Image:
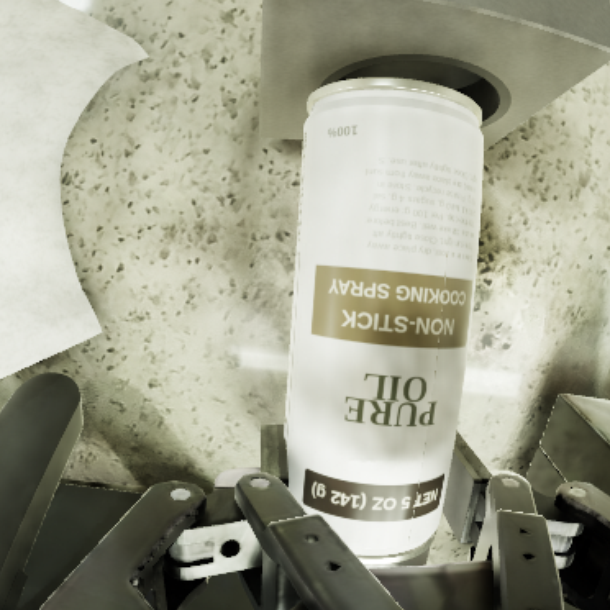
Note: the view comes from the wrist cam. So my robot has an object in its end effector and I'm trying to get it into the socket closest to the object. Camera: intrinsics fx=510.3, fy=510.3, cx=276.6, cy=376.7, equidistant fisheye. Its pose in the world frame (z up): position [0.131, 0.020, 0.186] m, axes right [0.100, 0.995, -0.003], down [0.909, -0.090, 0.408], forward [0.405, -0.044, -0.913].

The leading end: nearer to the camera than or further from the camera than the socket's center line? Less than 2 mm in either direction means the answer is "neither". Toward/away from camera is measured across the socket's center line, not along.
Nearer

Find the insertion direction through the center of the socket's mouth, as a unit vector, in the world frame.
[-0.94, 0.13, -0.32]

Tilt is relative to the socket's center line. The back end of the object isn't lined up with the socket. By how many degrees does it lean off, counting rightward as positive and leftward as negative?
-3°

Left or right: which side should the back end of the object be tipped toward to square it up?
Right

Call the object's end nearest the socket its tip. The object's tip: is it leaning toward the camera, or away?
toward

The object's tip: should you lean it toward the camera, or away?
away

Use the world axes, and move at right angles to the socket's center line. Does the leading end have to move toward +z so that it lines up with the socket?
No

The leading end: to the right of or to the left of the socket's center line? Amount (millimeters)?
Left, 6 mm

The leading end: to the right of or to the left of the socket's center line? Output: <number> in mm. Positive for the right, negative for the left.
-6

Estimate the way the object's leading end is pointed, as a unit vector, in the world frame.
[-0.97, 0.16, -0.20]
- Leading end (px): (394, 108)
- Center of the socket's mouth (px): (414, 102)
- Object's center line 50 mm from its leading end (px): (385, 274)
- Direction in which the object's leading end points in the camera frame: [0.06, -0.97, -0.22]
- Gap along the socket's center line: 6 mm
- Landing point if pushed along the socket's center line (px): (394, 91)
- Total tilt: 7°
